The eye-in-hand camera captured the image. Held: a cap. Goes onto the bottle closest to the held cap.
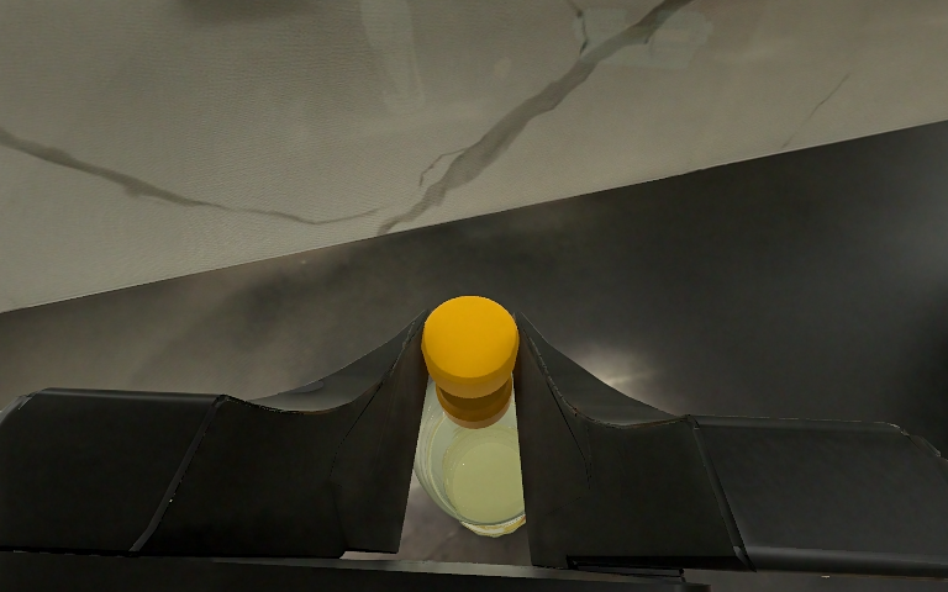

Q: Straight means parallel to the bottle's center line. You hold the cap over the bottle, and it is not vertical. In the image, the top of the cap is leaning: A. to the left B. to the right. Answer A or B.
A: B

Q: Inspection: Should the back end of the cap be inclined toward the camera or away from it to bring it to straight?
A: The back end should be inclined 3° away from the camera.

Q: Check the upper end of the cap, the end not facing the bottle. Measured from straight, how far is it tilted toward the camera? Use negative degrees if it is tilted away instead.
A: 3°

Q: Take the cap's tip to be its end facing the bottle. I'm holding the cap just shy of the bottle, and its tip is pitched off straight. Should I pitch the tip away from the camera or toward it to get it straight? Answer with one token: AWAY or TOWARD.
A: TOWARD

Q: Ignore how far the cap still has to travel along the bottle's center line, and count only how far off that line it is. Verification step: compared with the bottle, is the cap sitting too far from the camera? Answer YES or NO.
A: YES
